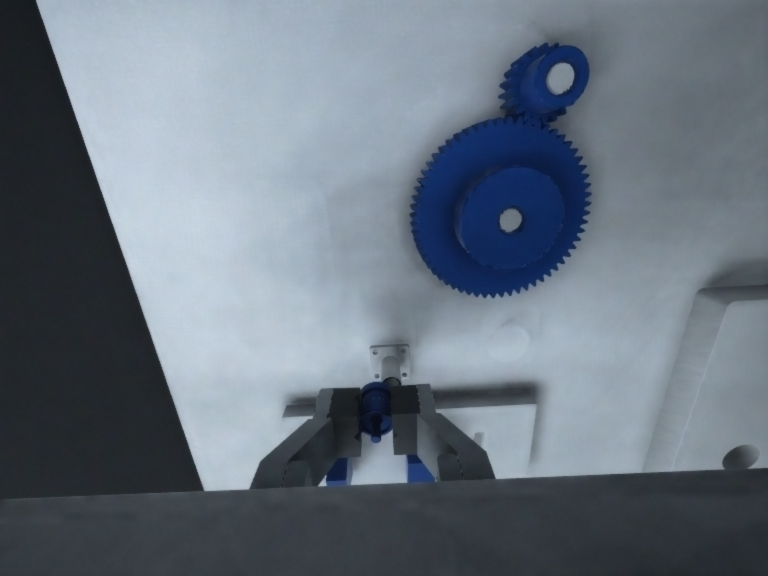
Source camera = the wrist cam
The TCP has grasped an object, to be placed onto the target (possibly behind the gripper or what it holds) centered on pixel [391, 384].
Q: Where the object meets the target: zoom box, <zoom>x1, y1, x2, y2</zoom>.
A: <zoom>320, 370, 440, 490</zoom>
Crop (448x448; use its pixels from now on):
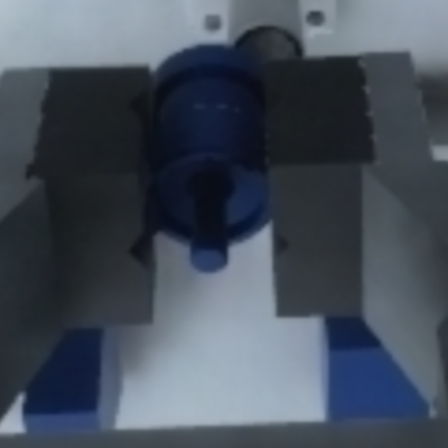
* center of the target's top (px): (266, 55)
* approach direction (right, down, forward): [-0.02, -0.36, 0.93]
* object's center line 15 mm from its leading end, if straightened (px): (211, 200)
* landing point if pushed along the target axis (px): (212, 67)

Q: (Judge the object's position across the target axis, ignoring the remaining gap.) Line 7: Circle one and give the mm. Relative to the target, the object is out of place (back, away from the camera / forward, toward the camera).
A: Back, away from the camera, 1.3 mm

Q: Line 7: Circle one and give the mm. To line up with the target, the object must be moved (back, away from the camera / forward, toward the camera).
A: Forward, toward the camera, 1.3 mm

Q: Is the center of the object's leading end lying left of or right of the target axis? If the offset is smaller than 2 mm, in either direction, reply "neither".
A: left

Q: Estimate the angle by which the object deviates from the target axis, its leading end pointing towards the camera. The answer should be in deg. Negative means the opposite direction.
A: 2

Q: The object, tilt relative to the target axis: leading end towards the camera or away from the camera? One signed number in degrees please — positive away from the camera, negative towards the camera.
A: -2
